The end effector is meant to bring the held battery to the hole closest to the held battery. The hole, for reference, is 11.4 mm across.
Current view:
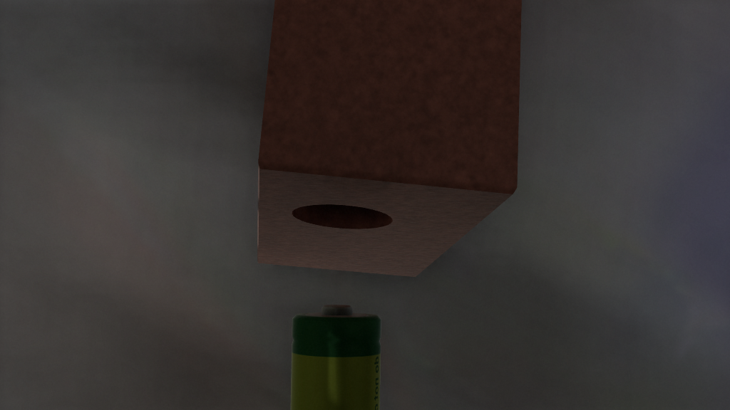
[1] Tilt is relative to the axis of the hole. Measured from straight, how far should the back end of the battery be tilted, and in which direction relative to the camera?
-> 10.6°, toward the camera

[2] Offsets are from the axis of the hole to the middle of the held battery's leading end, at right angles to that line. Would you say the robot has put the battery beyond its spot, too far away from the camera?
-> Yes

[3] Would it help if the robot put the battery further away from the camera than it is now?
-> No

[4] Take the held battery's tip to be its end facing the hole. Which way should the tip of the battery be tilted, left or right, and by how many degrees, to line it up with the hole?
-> Right, 3.4 degrees
